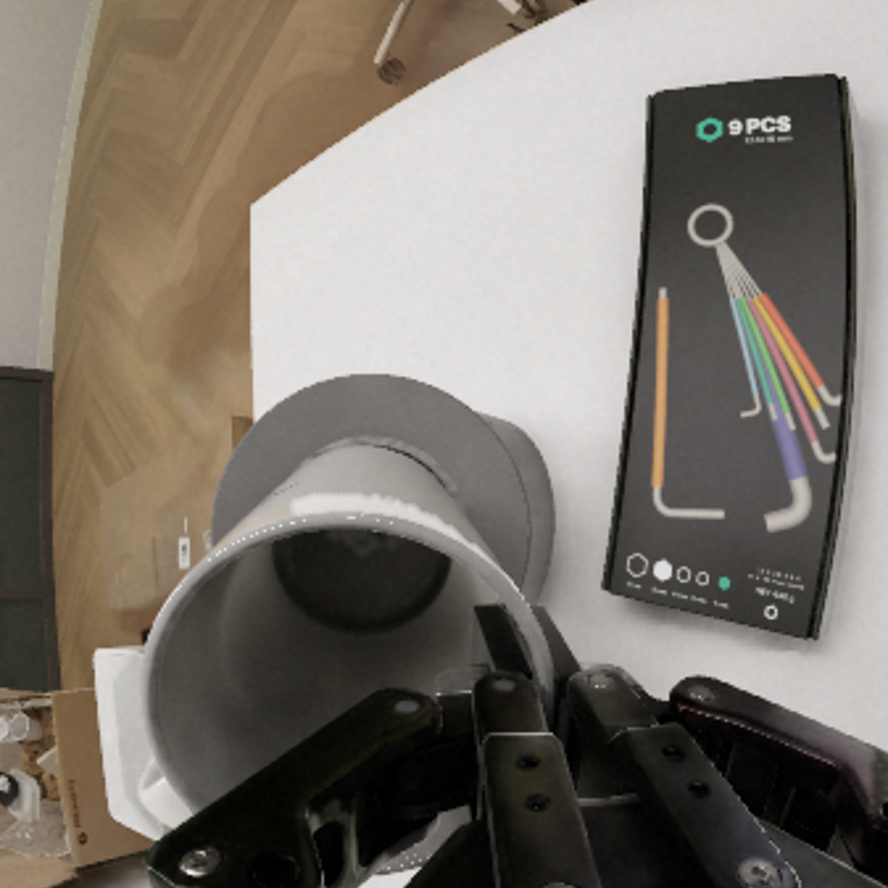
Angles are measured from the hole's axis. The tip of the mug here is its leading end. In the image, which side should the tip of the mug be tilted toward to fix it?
Right
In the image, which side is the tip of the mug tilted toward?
Left
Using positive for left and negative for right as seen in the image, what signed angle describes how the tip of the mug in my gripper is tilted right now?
2°
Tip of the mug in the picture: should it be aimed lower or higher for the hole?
lower
